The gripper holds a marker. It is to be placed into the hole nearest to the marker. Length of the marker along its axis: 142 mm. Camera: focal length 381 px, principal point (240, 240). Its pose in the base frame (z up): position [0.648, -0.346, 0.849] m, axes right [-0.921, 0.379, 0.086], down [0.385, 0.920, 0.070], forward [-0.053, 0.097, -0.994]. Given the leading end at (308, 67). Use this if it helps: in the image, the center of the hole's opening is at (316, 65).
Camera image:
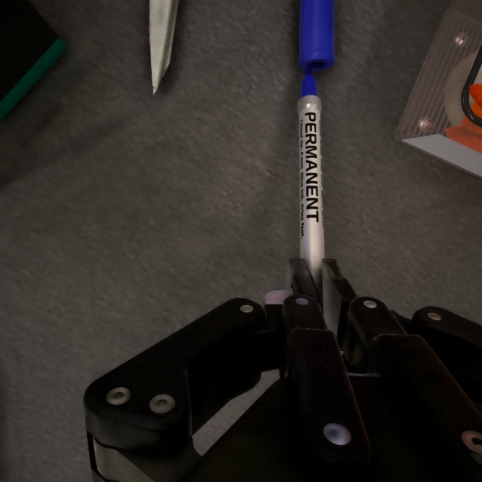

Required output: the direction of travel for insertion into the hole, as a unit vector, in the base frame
[-0.37, -0.93, 0.03]
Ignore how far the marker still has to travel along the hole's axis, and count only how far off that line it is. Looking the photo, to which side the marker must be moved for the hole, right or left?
Right
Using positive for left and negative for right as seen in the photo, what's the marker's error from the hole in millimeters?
+4.3 mm
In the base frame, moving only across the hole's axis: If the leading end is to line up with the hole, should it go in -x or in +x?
-x
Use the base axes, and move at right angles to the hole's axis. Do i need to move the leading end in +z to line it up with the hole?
No
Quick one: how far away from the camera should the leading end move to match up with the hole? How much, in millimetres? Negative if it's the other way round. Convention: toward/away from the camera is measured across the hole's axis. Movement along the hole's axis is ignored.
4.0
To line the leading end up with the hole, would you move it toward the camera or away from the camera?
Away
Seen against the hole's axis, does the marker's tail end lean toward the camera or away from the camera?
Toward
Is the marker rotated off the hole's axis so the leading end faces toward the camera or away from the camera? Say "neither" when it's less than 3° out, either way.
Away
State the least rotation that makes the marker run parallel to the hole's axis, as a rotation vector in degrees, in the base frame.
[-22, 9, 5]
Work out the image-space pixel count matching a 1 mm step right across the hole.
1.9
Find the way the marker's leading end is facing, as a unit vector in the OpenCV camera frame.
[0.04, -0.95, 0.32]
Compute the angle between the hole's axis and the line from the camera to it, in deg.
71°
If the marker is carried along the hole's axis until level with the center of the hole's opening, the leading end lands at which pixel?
(308, 63)
